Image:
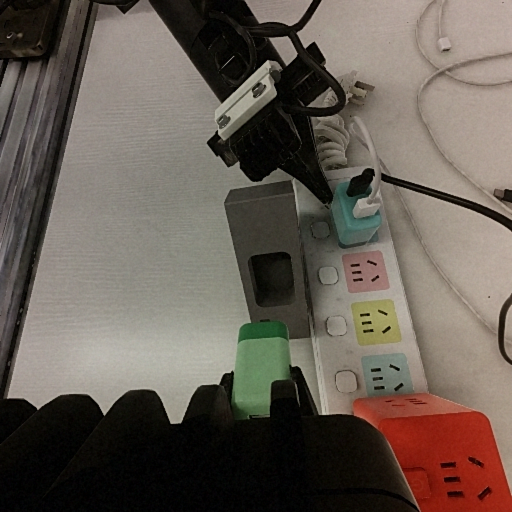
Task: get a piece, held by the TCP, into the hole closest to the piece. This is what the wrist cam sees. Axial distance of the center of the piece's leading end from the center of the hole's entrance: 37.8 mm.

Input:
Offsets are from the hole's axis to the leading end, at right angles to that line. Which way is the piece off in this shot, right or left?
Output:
It's off to the left.
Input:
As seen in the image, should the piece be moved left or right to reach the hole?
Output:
Right
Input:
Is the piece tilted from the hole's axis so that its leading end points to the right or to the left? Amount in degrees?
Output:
Left, 1°
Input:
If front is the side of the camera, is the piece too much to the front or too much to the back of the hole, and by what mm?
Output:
Too much to the back, 9.4 mm.
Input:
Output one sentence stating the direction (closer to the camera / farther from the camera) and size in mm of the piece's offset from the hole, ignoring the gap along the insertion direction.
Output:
The piece is 9.4 mm farther from the camera.
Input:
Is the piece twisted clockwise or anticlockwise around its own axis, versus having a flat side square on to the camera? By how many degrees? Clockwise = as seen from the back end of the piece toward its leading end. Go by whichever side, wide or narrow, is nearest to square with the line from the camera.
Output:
Anticlockwise, 6°
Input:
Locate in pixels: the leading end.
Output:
(266, 328)
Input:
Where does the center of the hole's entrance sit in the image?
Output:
(272, 281)
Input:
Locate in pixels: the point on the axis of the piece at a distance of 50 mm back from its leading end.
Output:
(266, 405)
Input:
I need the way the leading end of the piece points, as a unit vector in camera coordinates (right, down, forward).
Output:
[0.03, -0.48, 0.88]
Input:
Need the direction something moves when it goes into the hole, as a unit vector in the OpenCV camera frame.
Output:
[0.04, -0.47, 0.88]
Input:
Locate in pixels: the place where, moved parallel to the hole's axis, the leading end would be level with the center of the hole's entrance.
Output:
(266, 292)
